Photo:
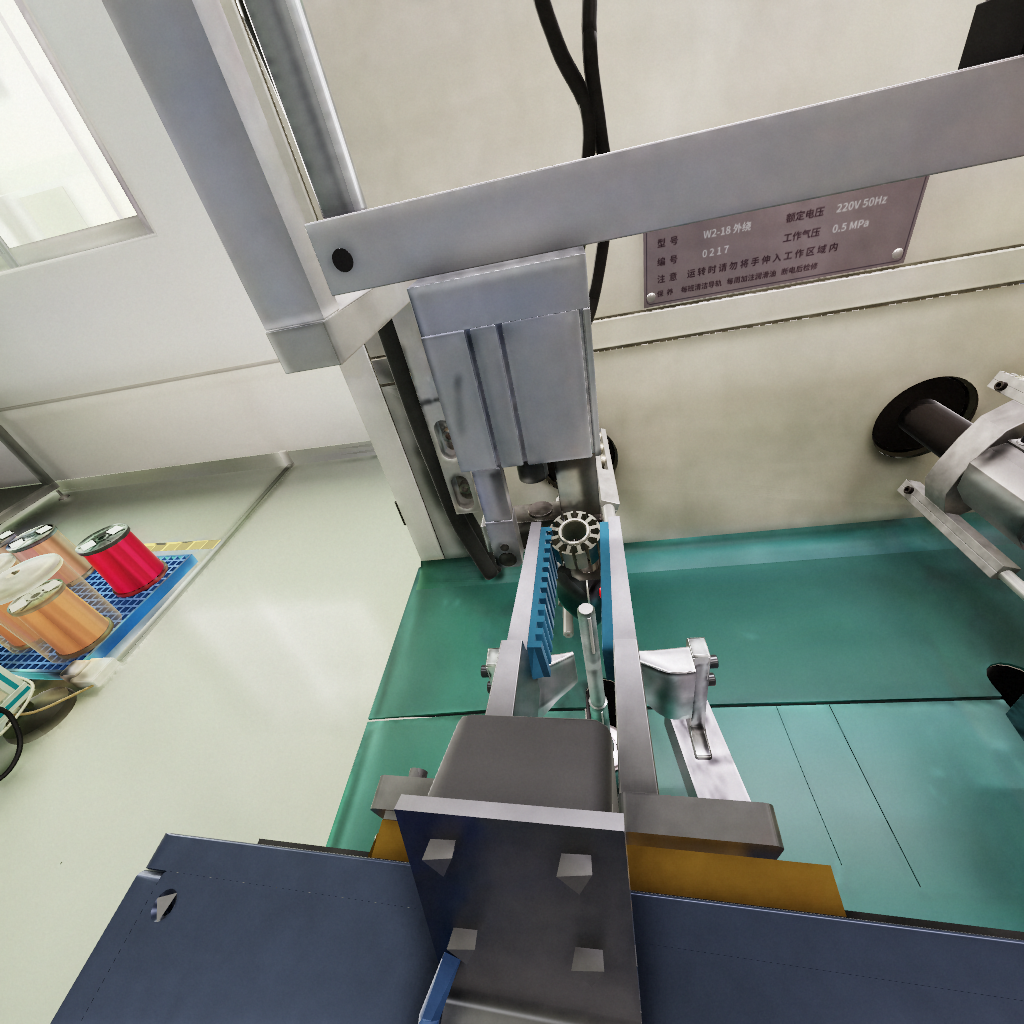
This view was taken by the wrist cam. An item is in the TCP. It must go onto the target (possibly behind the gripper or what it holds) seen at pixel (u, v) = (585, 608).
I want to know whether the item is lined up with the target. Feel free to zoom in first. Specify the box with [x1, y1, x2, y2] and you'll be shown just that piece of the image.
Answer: [480, 500, 650, 670]
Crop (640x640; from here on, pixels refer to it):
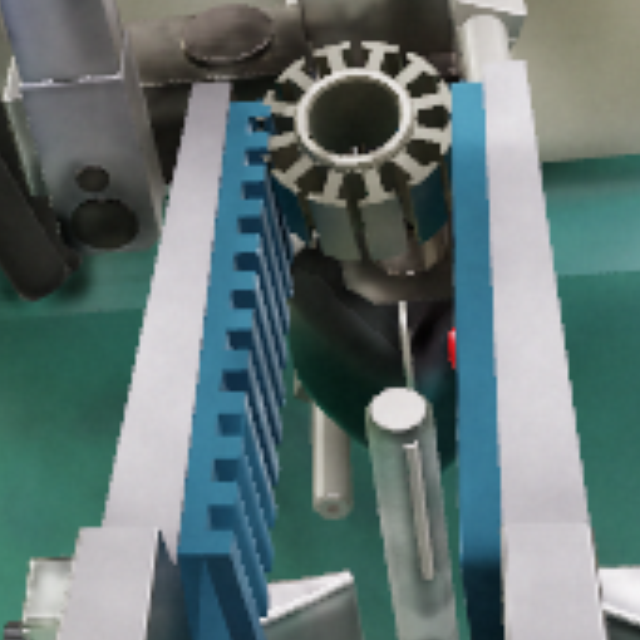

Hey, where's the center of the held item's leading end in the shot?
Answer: [368, 184]

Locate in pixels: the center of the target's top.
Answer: [397, 408]

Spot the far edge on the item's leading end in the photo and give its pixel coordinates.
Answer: [356, 107]

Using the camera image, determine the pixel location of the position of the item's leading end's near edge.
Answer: [380, 265]

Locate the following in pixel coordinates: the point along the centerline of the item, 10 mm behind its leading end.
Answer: [355, 124]

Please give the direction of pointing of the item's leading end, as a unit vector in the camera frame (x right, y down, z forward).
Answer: [0.23, 0.59, 0.77]

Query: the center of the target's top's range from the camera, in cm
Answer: 19.1 cm

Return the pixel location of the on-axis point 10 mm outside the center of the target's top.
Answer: [389, 346]

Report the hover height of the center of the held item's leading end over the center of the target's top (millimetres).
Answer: 38.7 mm

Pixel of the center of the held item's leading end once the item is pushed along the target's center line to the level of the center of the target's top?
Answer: [403, 451]

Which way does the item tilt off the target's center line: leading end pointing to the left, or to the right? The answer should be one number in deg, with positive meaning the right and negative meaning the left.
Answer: 2.6

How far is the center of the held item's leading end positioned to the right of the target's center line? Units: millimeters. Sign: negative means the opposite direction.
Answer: 0.0

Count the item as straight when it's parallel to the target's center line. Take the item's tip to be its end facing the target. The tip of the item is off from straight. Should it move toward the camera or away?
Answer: toward

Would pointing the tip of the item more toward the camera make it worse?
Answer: No

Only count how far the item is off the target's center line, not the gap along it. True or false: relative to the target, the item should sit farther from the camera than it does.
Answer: True

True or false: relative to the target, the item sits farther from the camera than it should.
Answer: False
